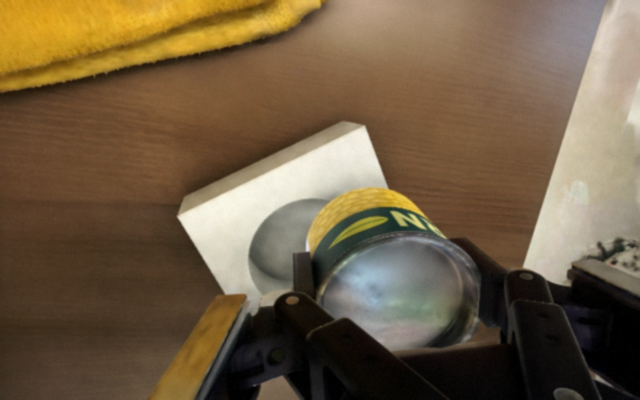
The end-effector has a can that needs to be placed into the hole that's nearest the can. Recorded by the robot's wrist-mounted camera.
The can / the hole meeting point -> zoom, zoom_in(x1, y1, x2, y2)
zoom_in(150, 0, 540, 390)
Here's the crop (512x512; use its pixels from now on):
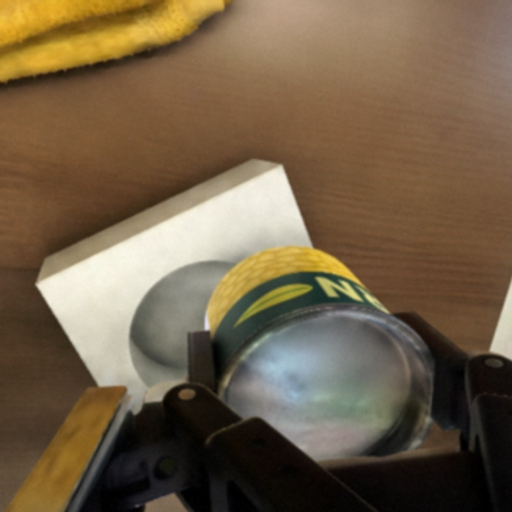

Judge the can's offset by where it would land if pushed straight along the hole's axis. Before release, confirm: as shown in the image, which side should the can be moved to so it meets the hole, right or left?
Left

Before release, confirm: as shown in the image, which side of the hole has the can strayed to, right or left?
Right

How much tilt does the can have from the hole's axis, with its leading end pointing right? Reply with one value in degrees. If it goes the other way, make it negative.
9.0

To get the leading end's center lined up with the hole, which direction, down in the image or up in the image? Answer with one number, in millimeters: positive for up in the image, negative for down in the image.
-8.5

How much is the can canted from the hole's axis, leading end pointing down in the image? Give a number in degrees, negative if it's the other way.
-4.2

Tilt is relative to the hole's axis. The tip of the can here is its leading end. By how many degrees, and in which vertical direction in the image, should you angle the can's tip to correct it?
4.2° down

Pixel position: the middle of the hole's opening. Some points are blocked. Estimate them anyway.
[209, 336]

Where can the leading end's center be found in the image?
[285, 322]

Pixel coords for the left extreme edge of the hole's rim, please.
[129, 345]

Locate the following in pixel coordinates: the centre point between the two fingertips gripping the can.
[298, 340]

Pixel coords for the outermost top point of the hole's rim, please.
[208, 260]

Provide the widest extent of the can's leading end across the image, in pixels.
162 px

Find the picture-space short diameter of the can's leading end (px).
142 px

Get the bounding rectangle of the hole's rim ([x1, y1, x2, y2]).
[129, 260, 282, 406]

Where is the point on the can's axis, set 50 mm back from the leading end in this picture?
[321, 399]

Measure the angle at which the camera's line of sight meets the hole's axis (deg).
27.2°

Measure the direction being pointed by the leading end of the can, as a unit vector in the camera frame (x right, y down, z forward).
[-0.09, -0.34, 0.94]

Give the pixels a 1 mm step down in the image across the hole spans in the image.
2.3

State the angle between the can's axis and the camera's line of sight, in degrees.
29.6°

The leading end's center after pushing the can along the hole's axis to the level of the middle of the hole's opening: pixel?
[274, 310]

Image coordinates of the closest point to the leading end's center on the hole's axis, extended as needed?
[216, 349]
